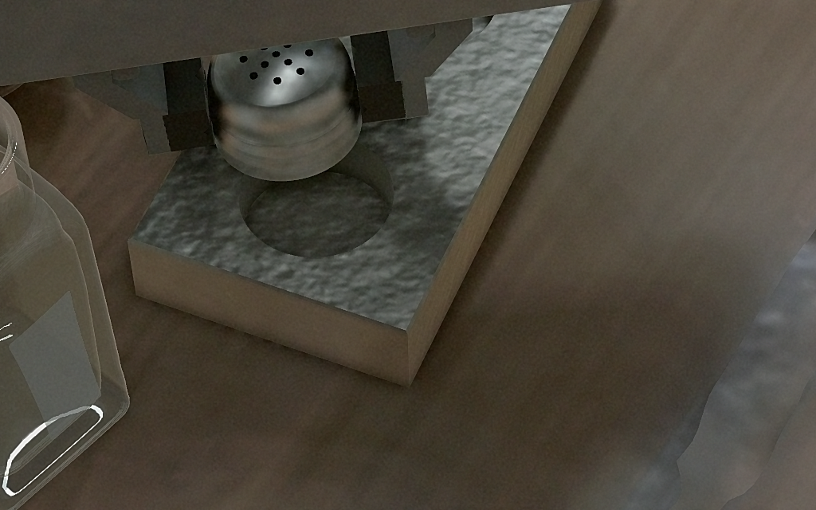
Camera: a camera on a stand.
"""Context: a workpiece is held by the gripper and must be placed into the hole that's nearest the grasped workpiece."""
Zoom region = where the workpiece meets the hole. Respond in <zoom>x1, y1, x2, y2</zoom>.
<zoom>60, 0, 450, 390</zoom>
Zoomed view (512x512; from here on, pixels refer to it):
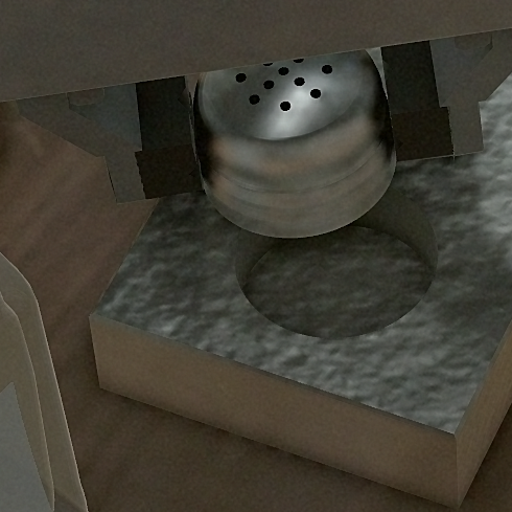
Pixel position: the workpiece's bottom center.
(298, 162)
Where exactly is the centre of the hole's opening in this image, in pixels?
(336, 255)
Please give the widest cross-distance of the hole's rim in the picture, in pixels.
204 px
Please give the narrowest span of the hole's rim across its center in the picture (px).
161 px
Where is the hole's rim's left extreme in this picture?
(234, 263)
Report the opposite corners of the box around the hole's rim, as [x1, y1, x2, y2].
[234, 176, 437, 338]
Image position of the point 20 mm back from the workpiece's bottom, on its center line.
(285, 81)
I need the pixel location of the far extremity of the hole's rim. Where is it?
(329, 176)
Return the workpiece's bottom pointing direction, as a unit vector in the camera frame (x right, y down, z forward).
[0.08, 0.62, 0.78]
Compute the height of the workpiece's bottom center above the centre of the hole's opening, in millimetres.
2.2 mm
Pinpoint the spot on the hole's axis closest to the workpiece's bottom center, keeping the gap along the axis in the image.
(335, 247)
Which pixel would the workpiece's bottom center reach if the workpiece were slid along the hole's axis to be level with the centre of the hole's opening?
(299, 170)
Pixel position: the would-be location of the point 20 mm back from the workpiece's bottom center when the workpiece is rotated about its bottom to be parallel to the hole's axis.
(292, 84)
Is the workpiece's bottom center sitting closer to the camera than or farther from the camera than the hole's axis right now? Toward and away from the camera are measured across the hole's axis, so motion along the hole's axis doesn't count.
Farther
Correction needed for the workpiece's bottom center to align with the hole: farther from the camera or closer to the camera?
Closer
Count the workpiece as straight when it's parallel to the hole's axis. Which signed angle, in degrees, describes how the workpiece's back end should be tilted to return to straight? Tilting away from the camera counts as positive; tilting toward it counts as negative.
-2°
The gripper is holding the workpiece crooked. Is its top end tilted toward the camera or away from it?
away
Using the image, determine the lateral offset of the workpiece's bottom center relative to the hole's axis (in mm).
19.0 mm
